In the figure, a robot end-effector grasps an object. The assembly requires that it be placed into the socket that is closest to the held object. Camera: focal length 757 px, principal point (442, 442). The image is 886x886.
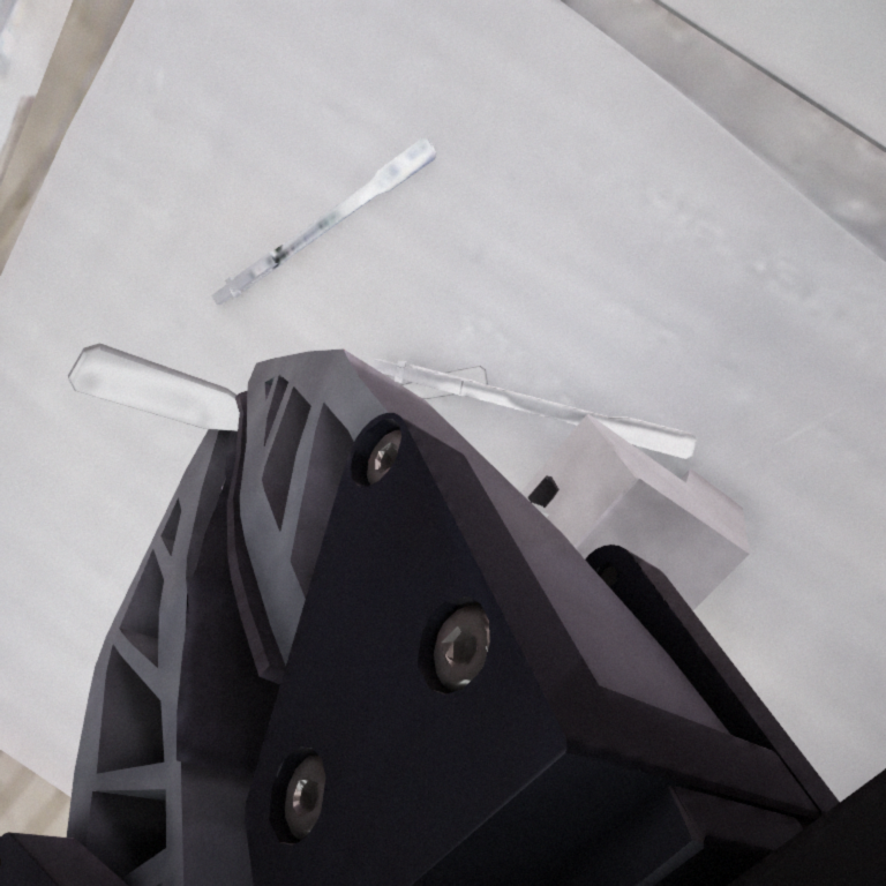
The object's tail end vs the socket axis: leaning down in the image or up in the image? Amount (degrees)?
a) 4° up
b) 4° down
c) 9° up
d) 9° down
d
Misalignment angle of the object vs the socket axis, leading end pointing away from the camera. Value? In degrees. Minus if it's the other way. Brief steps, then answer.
If it were straight, the object would be seen about 59° from end-on
It's seen about 38° from end-on
Its tail end leans 59 - 38 = 21° towards the camera, so its leading end points away from the camera
=> 21
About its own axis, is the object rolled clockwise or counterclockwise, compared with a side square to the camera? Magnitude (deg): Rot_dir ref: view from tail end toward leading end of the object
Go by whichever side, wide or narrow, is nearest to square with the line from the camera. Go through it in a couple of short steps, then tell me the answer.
Across its leading end, its midline runs from (535, 522) to (546, 510)
Square to the camera, that would run from (538, 524) to (543, 508)
So it's rolled about 30° clockwise
=> 30° clockwise
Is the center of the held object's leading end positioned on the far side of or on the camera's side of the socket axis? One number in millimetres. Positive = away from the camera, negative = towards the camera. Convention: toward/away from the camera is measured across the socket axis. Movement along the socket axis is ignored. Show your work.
Leading end at (540, 516), socket at (536, 501)
Gap along the axis ≈ 2.9 mm
Pushed straight in, it lands at (550, 522)
Its miss has a component of 22.0 px towards the camera
Scale that way ≈ 2.22 px/mm
Offset = 22.0 / 2.22 = 9.9 mm
=> -9.9
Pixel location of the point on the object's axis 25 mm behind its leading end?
(468, 493)
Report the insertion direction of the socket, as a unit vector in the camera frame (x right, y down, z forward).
[0.79, 0.49, 0.37]
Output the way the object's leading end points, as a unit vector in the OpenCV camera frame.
[0.68, 0.26, 0.69]
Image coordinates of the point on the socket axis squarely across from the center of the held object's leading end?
(527, 495)
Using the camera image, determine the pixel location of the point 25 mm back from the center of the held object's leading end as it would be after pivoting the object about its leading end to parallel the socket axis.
(454, 463)
